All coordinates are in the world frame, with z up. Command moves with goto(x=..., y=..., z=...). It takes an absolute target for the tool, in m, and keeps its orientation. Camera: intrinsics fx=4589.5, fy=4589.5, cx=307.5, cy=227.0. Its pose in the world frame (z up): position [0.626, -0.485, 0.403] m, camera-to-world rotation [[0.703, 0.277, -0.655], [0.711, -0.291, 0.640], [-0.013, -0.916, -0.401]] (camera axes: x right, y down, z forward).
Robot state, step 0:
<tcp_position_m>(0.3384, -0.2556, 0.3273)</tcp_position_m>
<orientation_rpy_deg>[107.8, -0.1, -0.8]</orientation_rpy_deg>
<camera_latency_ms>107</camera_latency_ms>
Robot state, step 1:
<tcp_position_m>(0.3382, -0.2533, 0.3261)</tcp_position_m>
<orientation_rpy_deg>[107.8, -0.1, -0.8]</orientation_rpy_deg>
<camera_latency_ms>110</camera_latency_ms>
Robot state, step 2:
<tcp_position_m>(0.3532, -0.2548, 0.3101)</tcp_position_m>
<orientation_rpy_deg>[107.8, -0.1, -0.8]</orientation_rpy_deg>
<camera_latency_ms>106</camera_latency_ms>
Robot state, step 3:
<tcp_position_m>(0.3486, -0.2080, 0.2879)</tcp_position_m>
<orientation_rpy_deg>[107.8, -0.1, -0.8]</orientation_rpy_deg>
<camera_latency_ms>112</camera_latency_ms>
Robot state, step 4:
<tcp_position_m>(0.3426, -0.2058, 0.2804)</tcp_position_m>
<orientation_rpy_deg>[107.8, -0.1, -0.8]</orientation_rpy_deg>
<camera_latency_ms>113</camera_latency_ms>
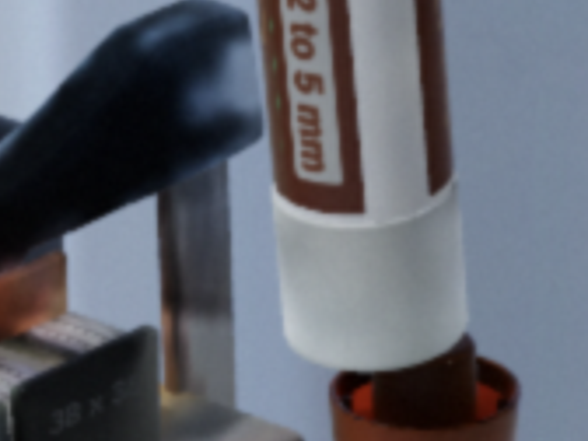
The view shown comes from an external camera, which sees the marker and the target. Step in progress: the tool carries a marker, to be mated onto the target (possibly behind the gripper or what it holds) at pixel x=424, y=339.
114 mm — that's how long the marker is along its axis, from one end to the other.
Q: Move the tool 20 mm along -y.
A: goto(x=0.3426, y=-0.2258, z=0.2804)

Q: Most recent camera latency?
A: 113 ms

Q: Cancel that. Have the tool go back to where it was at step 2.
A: goto(x=0.3532, y=-0.2548, z=0.3101)

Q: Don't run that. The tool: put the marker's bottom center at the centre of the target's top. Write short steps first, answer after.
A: Now at (0.3426, -0.2058, 0.2804)
Move by (0.0007, 0.0059, -0.0030)
x: 0.3426 + 0.0007 = 0.3433
y: -0.2058 + 0.0059 = -0.1999
z: 0.2804 - 0.0030 = 0.2774
So: goto(x=0.3433, y=-0.1999, z=0.2774)
